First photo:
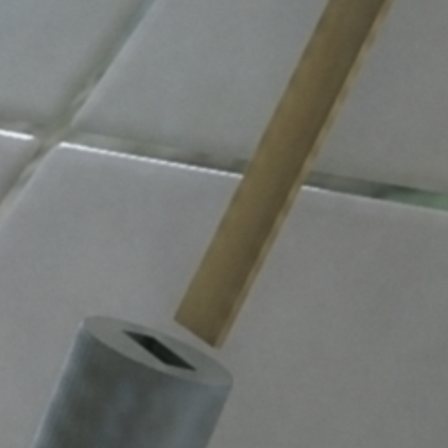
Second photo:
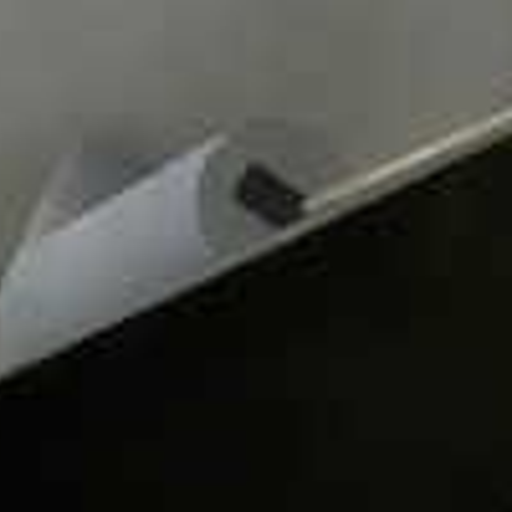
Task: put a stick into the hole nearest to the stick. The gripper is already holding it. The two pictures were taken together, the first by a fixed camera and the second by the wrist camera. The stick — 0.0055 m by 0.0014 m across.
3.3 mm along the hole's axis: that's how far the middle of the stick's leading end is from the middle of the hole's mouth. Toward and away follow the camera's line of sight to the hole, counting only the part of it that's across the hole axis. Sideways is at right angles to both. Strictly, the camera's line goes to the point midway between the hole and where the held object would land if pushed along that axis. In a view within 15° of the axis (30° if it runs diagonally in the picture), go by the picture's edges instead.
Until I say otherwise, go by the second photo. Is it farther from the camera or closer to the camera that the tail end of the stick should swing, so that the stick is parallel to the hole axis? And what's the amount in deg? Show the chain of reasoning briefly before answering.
If it were straight, the stick would be seen about 27° from end-on
It's seen about 30° from end-on
Its tail end leans 30 - 27 = 3° farther from the camera, so its leading end points closer to the camera
Answer: 3° closer
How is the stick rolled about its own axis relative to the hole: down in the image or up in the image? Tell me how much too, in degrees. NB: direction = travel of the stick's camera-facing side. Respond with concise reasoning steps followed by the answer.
Across its leading end, its midline runs from [331, 225] to [335, 209]
Matched to the hole, that would run from [329, 224] to [337, 210]
So it's rolled about 14° down in the image
Answer: 14° down
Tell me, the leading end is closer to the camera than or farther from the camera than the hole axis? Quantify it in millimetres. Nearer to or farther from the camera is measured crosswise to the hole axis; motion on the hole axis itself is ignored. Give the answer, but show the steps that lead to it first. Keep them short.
The second photo: leading end at [333, 217], hole at [279, 204]
The first photo: leading end at [196, 333], hole at [158, 350]
Let g be the gap along the axis, d the offset away from the second photo's camera, and s the offset downward in the second photo
s ≈ 3.0 mm
In the second photo it looks 3.4 mm out along the axis: 0.44 g + 0.9 d - 0.01 s = 3.4
In the first photo it looks 2.6 mm out along the axis: 0.97 g + 0.03 d - 0.22 s = 2.6
Solving: g = 3.3 mm, d = 2.2 mm
Answer: 2.2 mm farther
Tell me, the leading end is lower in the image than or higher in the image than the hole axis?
Lower
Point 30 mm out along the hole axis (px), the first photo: [284, 41]
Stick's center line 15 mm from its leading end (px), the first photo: [270, 184]
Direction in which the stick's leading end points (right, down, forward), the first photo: [-0.45, 0.86, 0.24]
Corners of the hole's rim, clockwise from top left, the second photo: [251, 159], [329, 211], [307, 249], [229, 197]
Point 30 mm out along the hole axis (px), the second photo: [438, 122]
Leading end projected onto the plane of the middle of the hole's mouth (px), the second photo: [317, 225]
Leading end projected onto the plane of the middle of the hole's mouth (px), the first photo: [183, 367]
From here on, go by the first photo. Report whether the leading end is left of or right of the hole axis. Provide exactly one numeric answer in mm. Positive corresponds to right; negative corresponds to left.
2.6
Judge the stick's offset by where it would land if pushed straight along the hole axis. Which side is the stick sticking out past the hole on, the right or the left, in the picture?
right
